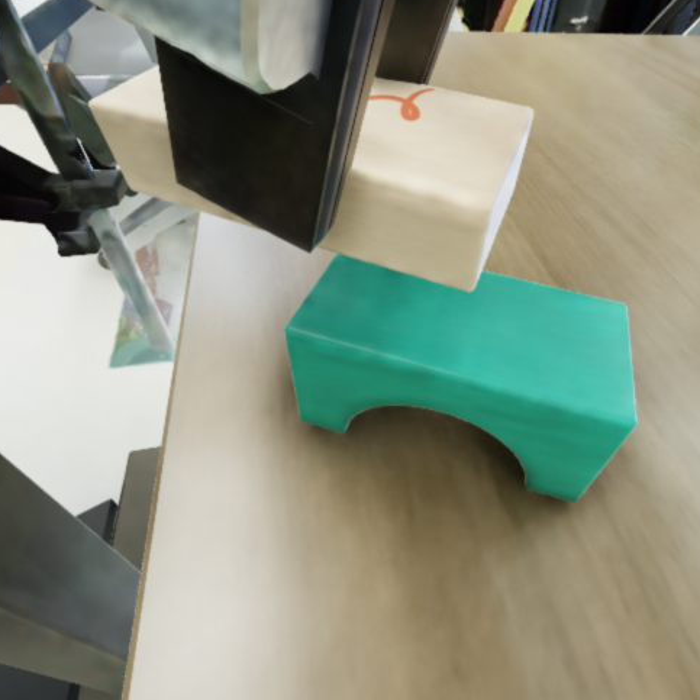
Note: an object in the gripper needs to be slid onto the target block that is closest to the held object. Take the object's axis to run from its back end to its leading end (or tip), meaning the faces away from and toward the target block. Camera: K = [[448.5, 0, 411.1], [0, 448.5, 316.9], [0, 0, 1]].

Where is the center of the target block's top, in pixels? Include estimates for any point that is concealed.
(466, 314)
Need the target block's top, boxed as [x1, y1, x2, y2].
[278, 235, 641, 429]
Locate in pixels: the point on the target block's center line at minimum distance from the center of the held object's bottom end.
(483, 240)
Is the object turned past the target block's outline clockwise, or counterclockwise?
clockwise
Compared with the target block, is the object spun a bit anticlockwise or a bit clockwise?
clockwise
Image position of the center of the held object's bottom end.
(329, 191)
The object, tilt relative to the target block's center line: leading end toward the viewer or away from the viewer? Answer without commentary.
away
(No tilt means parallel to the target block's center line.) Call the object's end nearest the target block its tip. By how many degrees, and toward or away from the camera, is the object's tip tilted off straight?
5.3 degrees, away from the camera.
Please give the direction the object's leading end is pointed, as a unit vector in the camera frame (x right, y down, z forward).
[-0.05, 0.64, 0.77]
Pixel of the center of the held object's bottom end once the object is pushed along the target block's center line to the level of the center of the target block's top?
(333, 265)
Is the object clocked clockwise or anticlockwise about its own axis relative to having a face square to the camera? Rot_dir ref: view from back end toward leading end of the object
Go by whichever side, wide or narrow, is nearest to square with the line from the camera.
clockwise
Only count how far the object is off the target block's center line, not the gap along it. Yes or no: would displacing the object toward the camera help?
Yes
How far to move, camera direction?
12 mm toward the camera.
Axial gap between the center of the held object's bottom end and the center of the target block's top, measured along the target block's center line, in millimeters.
16 mm
